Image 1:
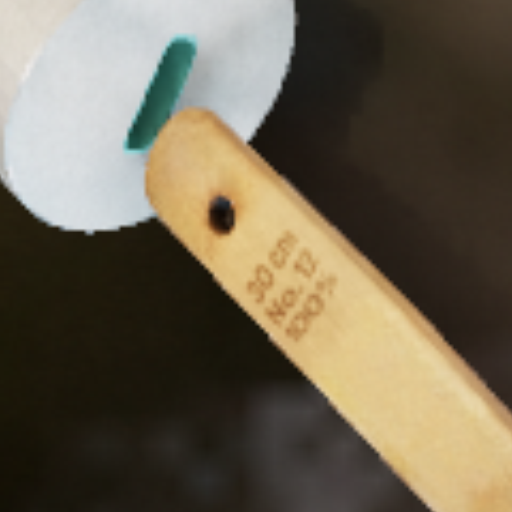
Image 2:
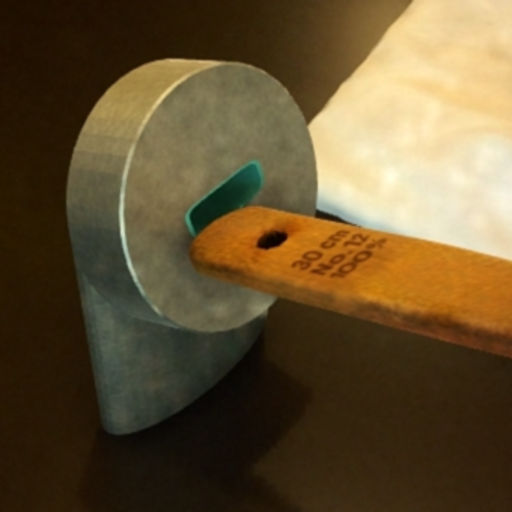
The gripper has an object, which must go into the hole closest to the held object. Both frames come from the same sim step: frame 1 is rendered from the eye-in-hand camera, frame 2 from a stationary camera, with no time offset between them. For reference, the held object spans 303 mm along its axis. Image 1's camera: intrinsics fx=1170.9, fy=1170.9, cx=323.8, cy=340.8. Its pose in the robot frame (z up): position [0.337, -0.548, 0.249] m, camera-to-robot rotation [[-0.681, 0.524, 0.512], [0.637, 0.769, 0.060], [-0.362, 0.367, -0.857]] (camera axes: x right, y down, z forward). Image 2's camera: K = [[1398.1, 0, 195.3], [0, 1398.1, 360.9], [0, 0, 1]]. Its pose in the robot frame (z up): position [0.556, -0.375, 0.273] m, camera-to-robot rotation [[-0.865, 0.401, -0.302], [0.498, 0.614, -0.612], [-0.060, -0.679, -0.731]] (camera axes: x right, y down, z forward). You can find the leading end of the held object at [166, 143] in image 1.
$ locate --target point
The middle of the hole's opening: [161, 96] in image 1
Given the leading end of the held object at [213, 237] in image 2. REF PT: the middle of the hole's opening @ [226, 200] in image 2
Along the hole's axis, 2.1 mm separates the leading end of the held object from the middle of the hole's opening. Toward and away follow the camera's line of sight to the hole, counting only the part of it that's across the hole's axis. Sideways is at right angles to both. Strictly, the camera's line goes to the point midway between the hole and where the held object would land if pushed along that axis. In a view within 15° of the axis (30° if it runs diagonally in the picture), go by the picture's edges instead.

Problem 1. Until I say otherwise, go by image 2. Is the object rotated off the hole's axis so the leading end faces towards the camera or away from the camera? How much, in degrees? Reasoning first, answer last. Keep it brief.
Leading end at [213, 237]
50 mm back along its center line: [383, 275]
If it were straight, that would be at [385, 268]
The difference has a component of 0.9 px towards the camera
At about 3.21 px/mm, that's 0.9 / 3.21 = 0.3 mm
Its back end leans asin(0.3 / 50) = 0° that way
=> 0°
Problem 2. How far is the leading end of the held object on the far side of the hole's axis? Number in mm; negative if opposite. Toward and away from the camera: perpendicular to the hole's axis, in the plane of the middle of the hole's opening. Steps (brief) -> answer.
Image 2: leading end at [213, 237], hole at [226, 200]
Image 1: leading end at [166, 143], hole at [161, 96]
Let g be the gap along the axis, d the offset away from image 2's camera, and s the offset downward in image 2
s ≈ 8.5 mm
In image 2 it looks -1.7 mm out along the axis: 0.7 g + 0.72 d - 0.01 s = -1.7
In image 1 it looks 5.4 mm across the axis (down is positive): -0.99 d + 0.14 s = 5.4
Solving: g = 2.1 mm, d = -4.3 mm
=> -4.3
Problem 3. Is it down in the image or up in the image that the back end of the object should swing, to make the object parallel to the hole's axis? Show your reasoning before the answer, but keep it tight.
Leading end at [213, 237]
50 mm back along its center line: [383, 275]
If it were straight, that would be at [385, 268]
The difference has a component of 7.1 px down in the image
At about 5.08 px/mm, that's 7.1 / 5.08 = 1.4 mm
Its back end leans asin(1.4 / 50) = 2° that way, so its leading end points up in the image
=> up
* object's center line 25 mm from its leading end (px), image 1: [250, 230]
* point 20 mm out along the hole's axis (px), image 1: [229, 164]
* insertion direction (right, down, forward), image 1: [-0.63, -0.66, 0.40]
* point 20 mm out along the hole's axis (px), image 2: [290, 210]
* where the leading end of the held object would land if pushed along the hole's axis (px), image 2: [206, 236]
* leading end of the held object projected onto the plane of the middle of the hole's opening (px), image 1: [160, 136]
